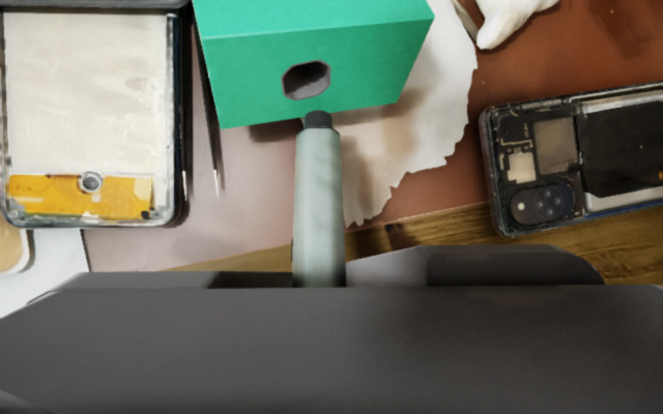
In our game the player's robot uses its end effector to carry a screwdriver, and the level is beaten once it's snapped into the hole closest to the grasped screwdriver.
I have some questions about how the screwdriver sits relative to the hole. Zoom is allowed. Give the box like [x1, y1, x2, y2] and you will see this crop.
[200, 0, 490, 290]
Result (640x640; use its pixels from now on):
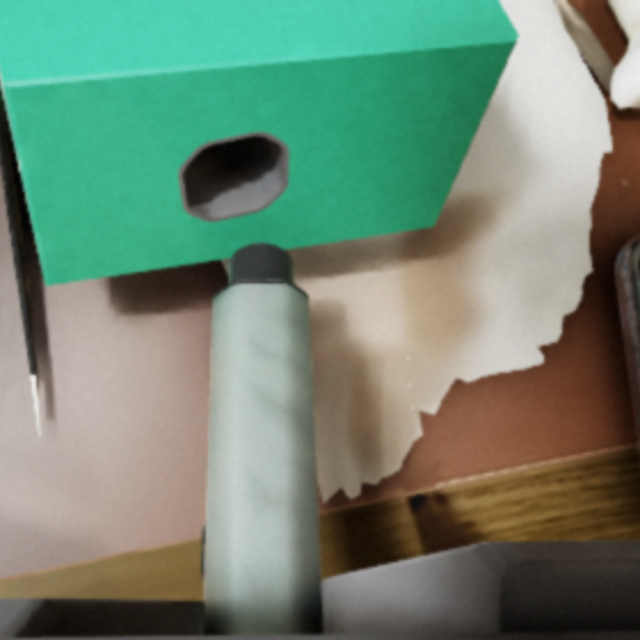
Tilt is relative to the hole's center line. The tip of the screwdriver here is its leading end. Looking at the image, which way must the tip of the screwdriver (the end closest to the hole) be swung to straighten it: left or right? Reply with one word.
left
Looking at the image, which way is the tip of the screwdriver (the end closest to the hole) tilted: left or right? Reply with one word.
right
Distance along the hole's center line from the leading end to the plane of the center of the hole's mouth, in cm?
1.2 cm
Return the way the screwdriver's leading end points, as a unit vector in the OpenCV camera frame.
[-0.02, -0.87, 0.49]
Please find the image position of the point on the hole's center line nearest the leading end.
(253, 231)
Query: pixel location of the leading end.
(261, 262)
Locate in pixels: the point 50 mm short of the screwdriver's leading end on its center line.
(263, 512)
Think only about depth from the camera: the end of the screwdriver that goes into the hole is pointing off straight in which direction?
Away from the camera
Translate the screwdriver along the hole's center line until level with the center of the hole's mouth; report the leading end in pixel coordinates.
(243, 212)
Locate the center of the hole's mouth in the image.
(235, 179)
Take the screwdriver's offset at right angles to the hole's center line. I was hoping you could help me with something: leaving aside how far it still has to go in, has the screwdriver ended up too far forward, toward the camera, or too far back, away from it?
back
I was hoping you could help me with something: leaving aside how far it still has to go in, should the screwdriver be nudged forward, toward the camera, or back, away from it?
forward
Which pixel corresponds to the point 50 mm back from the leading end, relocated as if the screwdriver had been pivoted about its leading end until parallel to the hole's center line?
(349, 512)
